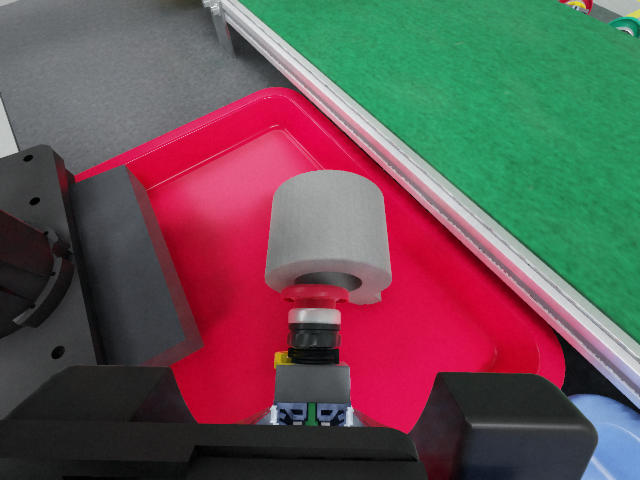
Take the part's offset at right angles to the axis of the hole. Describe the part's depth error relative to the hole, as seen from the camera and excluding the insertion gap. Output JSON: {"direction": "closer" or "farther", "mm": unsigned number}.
{"direction": "closer", "mm": 5.0}
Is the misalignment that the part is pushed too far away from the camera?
No
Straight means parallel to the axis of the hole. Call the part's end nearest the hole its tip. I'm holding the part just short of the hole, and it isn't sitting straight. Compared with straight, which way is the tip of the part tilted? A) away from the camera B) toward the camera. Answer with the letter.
B
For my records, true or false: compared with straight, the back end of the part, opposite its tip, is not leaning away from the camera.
False
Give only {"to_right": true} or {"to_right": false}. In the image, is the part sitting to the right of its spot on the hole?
{"to_right": false}
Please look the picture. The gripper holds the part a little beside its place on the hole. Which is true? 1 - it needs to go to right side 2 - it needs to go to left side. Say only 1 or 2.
1
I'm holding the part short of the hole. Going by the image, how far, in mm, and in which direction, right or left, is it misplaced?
7.4 mm, left
